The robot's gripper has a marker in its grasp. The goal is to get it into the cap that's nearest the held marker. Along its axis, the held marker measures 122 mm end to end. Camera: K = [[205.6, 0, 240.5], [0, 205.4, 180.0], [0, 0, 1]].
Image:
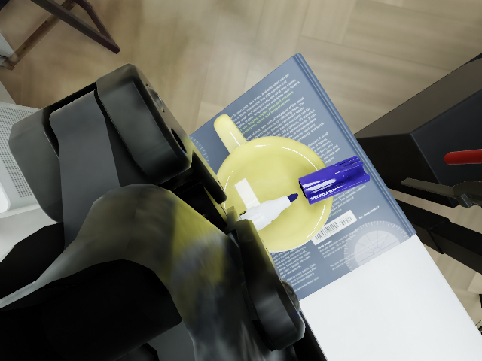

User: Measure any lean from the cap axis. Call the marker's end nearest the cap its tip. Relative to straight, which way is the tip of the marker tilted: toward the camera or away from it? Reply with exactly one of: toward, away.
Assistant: away

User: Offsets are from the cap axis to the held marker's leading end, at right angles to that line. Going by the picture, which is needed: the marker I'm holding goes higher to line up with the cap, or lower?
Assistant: higher

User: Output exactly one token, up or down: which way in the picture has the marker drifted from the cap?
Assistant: down

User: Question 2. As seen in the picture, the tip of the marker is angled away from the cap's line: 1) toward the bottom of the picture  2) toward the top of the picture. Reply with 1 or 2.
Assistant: 2

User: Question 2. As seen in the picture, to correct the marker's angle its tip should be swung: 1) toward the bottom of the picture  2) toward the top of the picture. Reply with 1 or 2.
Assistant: 1
